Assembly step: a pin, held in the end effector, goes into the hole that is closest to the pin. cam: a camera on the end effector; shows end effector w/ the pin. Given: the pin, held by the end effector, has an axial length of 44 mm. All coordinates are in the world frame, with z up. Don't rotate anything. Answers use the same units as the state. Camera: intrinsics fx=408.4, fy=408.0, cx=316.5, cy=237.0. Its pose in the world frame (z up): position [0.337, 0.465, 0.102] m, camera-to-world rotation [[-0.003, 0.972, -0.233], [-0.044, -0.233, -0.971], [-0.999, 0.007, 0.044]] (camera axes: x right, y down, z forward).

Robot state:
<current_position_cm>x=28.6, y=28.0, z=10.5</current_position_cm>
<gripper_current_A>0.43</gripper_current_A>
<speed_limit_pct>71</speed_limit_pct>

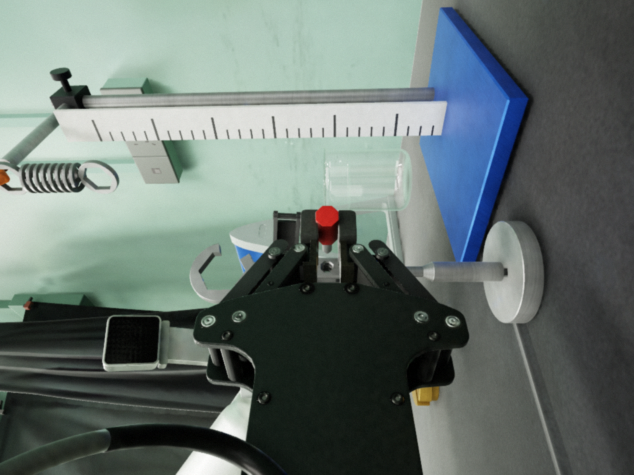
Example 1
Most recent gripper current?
0.43 A
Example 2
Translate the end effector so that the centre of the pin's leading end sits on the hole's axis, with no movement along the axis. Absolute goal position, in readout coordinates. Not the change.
x=29.1, y=28.1, z=10.5
